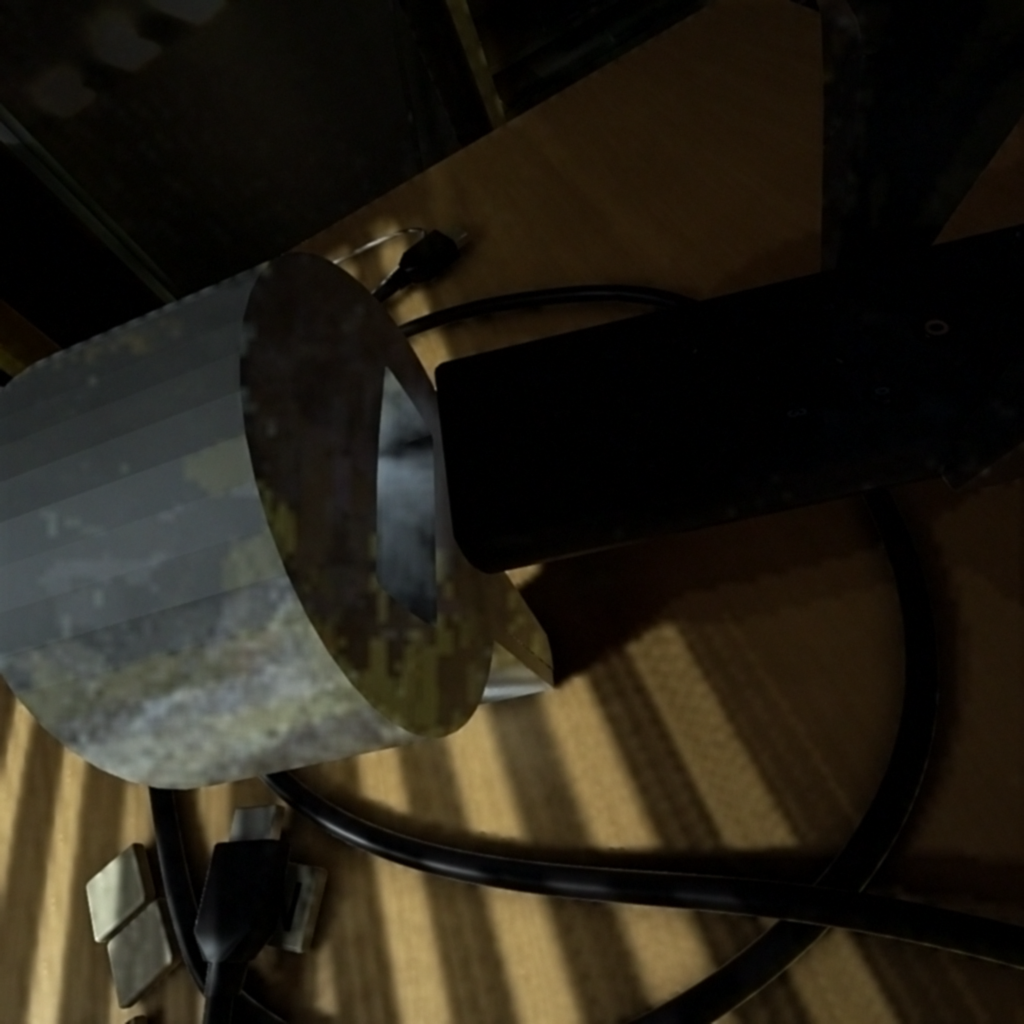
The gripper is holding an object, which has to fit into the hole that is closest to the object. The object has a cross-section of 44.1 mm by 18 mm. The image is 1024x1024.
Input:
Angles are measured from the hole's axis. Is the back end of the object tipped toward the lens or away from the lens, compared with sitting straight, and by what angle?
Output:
Away from the lens, 8.9°
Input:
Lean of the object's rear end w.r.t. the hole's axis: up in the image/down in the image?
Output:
Down
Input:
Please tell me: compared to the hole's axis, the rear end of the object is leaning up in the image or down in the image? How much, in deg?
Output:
Down, 4.6°
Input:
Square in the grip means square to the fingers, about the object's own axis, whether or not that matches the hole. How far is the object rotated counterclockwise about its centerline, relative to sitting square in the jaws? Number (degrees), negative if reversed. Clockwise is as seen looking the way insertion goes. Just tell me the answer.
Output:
+4.6
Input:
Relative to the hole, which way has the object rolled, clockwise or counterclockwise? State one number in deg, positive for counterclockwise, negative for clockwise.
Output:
+4.8
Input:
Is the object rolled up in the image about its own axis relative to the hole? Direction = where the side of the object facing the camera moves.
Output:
No
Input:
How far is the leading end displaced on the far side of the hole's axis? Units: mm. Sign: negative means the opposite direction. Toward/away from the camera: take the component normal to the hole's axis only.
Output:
+16.9
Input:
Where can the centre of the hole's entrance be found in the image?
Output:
[408, 490]
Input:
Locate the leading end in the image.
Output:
[452, 469]
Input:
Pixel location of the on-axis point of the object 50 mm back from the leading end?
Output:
[699, 412]
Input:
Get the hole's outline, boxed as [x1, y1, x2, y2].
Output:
[372, 360, 437, 636]
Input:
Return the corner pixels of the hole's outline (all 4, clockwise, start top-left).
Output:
[382, 360], [432, 431], [437, 636], [372, 580]
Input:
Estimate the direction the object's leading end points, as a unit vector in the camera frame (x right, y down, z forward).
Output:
[-0.97, 0.22, 0.06]
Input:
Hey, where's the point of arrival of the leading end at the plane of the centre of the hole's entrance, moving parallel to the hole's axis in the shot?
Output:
[435, 474]
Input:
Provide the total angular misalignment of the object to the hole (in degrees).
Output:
10.0°
